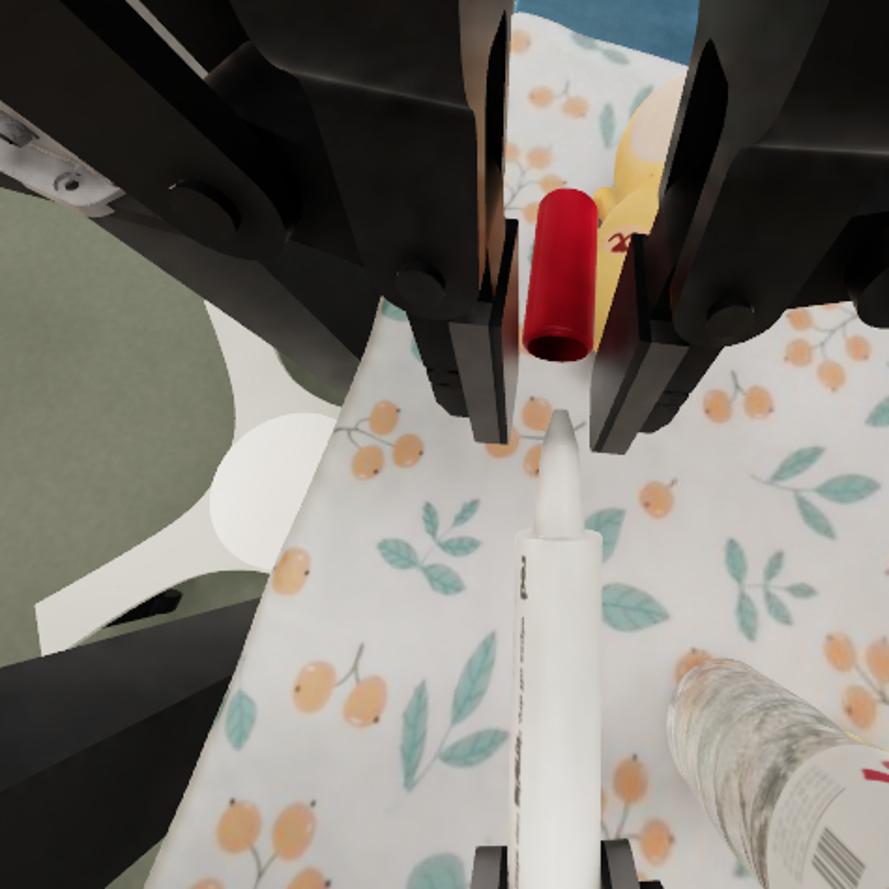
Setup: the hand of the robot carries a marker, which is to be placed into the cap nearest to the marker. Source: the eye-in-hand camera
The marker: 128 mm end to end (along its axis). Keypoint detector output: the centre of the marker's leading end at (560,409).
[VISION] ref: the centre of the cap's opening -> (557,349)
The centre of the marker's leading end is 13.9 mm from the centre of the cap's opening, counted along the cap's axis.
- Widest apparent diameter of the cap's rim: 61 px
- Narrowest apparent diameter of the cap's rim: 26 px
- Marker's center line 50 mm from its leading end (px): (556,655)
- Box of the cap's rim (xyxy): [527, 335, 587, 362]
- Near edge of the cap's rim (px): (558,335)
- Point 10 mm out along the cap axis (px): (554,392)
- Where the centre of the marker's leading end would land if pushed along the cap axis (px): (564,350)

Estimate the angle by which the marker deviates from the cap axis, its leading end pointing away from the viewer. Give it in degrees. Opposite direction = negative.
-7.9

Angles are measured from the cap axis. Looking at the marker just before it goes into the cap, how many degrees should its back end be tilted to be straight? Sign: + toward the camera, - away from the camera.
+7.9°

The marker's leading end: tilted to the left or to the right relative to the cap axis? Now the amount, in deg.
Left, 3.3°

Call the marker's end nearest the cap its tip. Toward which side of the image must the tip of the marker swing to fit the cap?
Right

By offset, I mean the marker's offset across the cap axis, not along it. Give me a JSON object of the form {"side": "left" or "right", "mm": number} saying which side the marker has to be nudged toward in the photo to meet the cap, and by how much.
{"side": "left", "mm": 1.7}

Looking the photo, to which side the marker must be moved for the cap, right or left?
Left
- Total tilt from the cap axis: 8.6°
